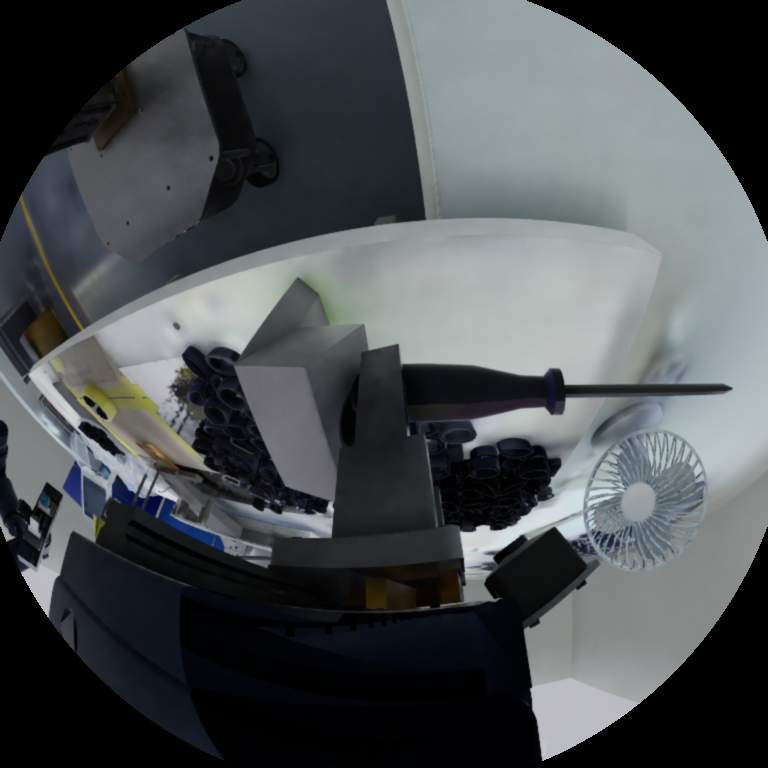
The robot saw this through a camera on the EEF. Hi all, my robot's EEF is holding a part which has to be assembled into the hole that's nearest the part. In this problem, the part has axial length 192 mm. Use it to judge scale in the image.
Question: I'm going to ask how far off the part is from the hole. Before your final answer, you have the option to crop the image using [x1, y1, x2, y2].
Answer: [280, 250, 590, 560]
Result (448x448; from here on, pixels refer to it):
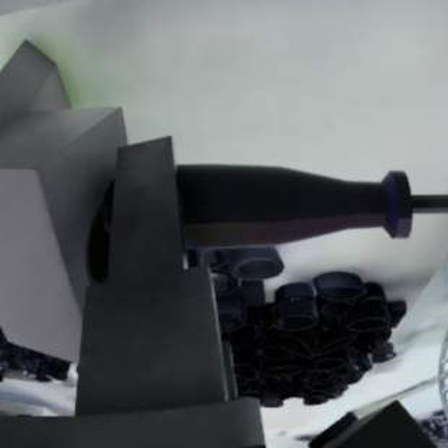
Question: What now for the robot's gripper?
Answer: Tilt the part's tail end 3° down in the image, pivoting on its leading end. Shift the part 12.4 mm down in the image and 1.5 mm away from the camera. Then slide it straight in.
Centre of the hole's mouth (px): (112, 243)
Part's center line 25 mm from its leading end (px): (189, 207)
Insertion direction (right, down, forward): [-0.92, -0.05, 0.38]
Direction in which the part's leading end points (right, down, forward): [-0.92, 0.01, 0.40]
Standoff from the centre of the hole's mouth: 1.3 mm
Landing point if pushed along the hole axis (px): (113, 206)
